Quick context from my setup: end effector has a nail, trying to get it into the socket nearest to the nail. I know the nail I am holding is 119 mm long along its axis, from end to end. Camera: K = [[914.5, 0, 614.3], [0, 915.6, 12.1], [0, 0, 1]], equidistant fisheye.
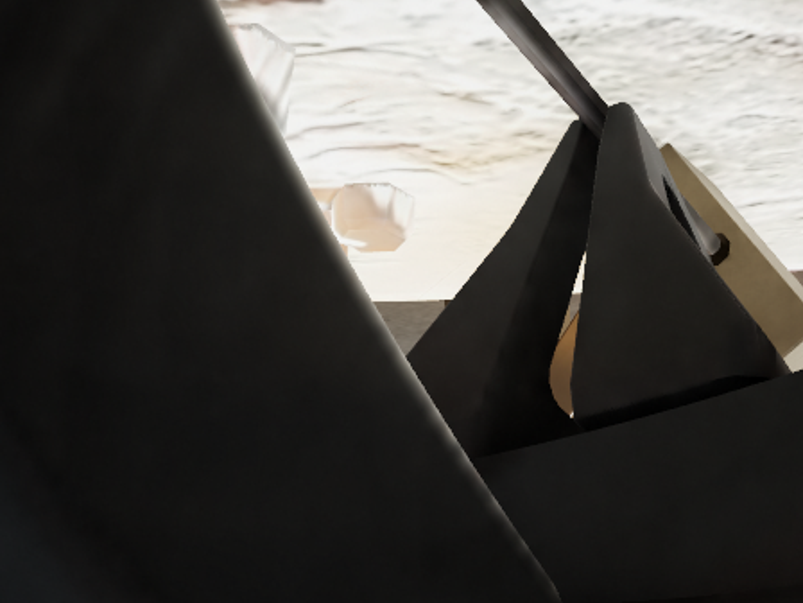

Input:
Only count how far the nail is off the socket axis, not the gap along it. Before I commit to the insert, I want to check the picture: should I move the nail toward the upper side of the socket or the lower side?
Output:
Move it toward the upper side in the picture.
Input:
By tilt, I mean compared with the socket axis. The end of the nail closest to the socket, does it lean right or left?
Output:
It leans left.
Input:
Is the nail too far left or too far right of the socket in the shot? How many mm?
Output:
Right, 5 mm
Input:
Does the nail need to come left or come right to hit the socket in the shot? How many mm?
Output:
Left, 5 mm
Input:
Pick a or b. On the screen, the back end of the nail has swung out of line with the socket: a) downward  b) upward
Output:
b
